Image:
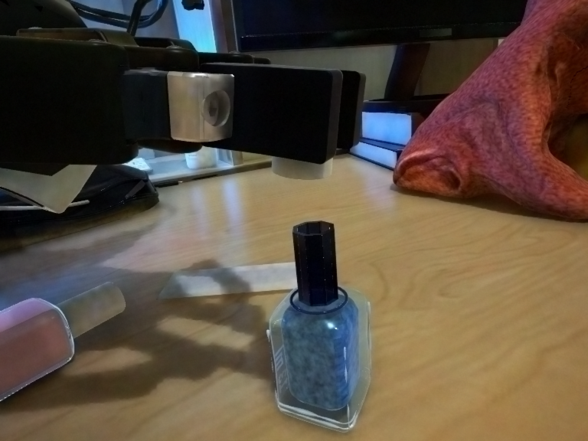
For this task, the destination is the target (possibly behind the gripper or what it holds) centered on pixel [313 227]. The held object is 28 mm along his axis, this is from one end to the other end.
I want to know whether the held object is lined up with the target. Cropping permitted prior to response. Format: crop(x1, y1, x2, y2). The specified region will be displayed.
crop(250, 140, 380, 270)
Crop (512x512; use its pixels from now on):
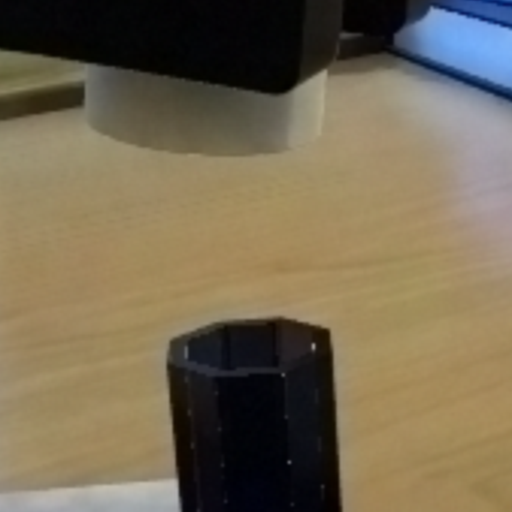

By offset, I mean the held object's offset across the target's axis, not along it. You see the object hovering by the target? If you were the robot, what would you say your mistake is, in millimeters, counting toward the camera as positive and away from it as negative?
-1.5 mm

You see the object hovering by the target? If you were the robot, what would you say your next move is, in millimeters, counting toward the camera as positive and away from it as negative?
+1.5 mm

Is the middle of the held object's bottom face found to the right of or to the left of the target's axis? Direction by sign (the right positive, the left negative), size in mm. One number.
-2.3

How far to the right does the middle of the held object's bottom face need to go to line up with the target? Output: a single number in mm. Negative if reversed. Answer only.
2.3

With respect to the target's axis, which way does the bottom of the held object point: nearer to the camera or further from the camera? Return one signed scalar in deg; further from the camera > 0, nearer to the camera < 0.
4.5

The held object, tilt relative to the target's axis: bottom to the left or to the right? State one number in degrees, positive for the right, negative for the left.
-8.5

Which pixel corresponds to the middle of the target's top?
(250, 345)

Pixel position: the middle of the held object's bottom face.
(202, 124)

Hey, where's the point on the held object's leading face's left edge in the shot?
(83, 117)

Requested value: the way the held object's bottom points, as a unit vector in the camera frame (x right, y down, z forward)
[-0.06, 0.92, 0.39]

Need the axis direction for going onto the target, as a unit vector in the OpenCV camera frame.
[0.09, 0.95, 0.31]

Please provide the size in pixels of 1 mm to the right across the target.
12.9

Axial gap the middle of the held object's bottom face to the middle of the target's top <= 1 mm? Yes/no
No

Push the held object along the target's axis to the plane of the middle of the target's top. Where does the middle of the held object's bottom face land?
(220, 341)

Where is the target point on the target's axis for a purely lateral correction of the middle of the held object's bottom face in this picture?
(232, 125)

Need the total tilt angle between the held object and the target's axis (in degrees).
9.6°
